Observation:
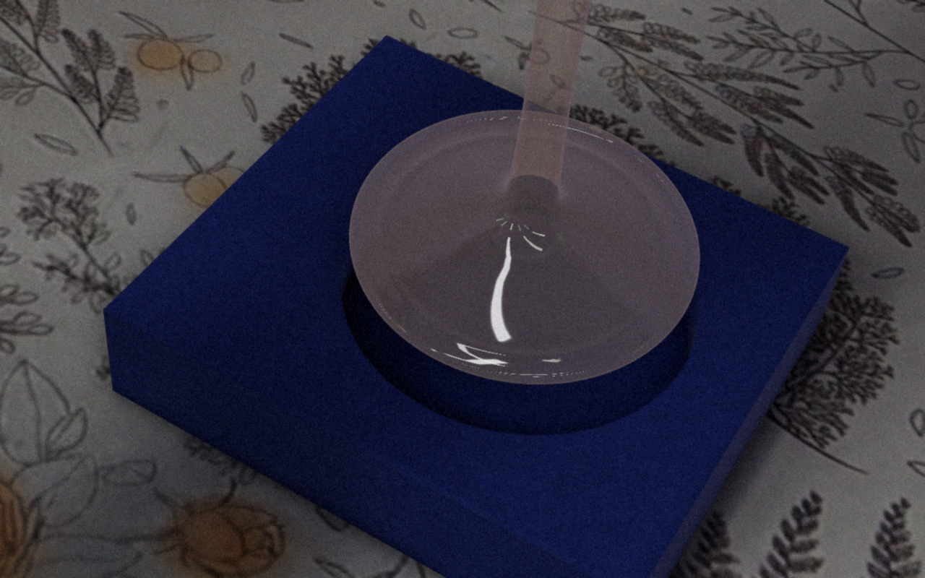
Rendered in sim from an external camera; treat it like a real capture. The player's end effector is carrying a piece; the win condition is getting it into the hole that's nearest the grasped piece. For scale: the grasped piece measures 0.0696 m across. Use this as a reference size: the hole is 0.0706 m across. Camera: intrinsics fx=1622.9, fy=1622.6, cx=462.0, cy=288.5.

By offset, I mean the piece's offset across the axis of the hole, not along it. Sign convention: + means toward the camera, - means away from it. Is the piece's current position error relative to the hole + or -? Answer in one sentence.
The error is -.
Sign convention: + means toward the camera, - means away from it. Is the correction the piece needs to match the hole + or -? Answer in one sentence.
The correction is +.
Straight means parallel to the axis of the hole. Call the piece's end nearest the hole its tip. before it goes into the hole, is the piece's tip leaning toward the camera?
no
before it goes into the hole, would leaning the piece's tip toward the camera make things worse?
no
